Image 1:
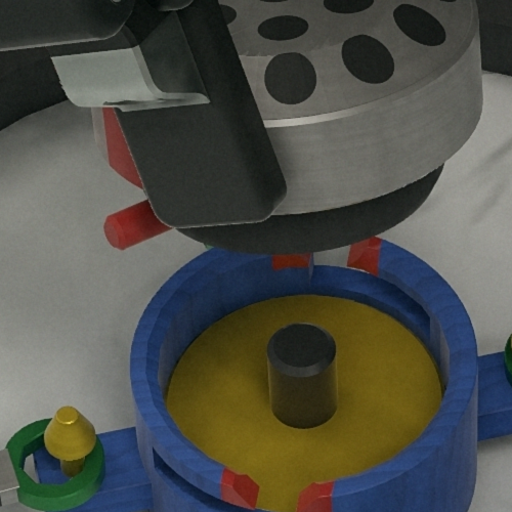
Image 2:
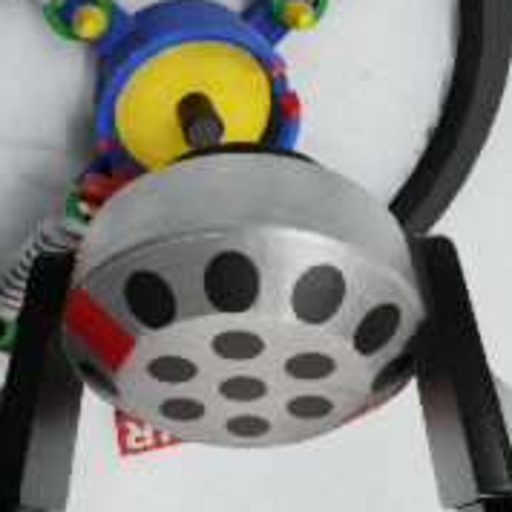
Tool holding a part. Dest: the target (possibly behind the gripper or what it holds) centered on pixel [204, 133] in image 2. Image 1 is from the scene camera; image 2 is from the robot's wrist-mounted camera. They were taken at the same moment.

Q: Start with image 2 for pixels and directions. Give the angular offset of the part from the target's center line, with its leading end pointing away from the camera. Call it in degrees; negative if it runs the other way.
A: -6
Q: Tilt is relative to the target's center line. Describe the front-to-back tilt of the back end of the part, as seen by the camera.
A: Leaning away from the camera
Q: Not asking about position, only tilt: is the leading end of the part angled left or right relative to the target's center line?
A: right
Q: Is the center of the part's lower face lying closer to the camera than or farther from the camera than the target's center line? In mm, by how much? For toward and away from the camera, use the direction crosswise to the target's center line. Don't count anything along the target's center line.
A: closer, 0.1 mm
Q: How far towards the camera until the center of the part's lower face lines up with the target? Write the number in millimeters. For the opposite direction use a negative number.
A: -0.1
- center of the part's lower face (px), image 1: (294, 179)
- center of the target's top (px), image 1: (301, 345)
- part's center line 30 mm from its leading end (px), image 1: (279, 18)
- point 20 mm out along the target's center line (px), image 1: (297, 271)
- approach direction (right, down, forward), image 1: [0.06, 0.63, 0.77]
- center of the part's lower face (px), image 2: (242, 225)
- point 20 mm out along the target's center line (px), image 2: (219, 169)
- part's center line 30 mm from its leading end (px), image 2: (243, 359)
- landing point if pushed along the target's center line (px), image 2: (204, 133)
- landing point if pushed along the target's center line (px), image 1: (302, 345)
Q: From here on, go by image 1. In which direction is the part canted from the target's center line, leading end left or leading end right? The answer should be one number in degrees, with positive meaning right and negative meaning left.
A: 2
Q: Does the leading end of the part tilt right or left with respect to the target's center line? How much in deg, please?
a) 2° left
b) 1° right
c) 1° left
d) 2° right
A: d
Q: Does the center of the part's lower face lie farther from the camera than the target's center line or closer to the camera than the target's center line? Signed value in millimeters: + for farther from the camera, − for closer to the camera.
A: 0.0
